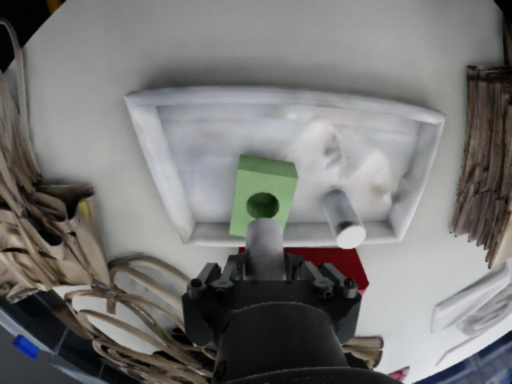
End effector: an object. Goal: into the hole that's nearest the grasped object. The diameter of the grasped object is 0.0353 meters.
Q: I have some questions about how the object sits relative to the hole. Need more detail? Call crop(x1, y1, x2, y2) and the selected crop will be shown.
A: crop(210, 190, 330, 310)
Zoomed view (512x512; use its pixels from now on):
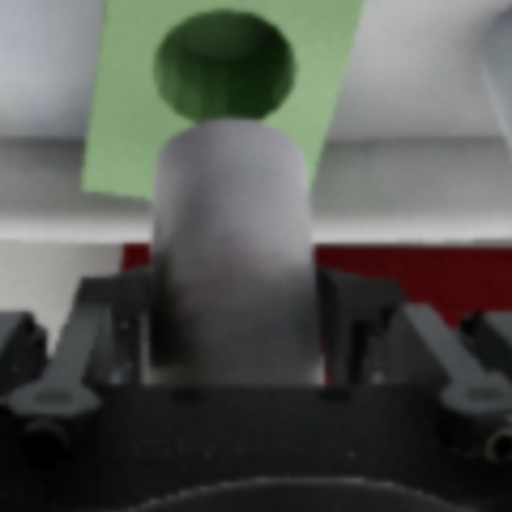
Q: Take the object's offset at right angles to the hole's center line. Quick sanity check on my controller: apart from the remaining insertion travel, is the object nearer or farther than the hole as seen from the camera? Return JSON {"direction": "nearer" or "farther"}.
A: {"direction": "farther"}
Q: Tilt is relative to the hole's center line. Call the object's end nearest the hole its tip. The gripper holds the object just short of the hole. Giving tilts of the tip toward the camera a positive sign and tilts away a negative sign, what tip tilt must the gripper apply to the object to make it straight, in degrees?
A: -9°
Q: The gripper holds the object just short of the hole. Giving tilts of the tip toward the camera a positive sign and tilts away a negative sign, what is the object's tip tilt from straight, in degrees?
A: +9°
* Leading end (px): (229, 162)
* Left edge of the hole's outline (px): (152, 72)
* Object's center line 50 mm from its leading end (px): (233, 342)
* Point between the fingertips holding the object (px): (230, 273)
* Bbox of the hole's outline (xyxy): [152, 9, 297, 128]
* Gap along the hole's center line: 34.8 mm
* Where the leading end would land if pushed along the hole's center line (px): (228, 79)
